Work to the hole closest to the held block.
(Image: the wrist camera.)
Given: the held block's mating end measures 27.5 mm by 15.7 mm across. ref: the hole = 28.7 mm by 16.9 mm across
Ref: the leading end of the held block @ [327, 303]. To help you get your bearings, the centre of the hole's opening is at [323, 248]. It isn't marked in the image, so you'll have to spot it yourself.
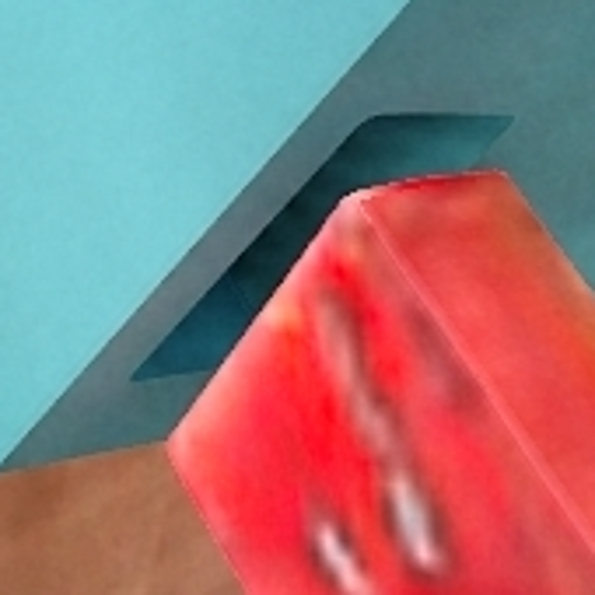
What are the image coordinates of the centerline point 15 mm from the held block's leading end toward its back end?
[444, 482]

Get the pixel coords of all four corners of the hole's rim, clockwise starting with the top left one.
[368, 112], [521, 114], [287, 357], [123, 383]

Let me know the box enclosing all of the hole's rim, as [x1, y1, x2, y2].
[123, 112, 521, 383]

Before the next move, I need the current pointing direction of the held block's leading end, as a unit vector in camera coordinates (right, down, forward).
[-0.54, -0.72, 0.43]

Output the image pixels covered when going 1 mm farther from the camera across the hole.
5.3

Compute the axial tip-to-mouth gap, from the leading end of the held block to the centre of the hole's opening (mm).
3.8

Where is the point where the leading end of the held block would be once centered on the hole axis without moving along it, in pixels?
[350, 291]

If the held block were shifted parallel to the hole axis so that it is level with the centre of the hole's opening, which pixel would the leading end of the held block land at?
[300, 260]

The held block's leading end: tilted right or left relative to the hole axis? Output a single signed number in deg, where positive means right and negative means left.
-1.3

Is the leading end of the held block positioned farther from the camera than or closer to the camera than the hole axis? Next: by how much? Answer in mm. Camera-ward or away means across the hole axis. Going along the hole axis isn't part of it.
0.4 mm closer

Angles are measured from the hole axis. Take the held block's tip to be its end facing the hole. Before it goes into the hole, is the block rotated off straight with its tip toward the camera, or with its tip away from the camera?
It's rotated with its tip away from the camera.

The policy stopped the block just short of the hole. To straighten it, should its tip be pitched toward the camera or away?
Its tip should be pitched toward the camera.

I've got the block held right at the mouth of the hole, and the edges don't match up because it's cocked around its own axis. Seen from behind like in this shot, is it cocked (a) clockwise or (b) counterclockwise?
b

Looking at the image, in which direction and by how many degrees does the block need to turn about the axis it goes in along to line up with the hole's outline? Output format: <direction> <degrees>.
clockwise 7.3
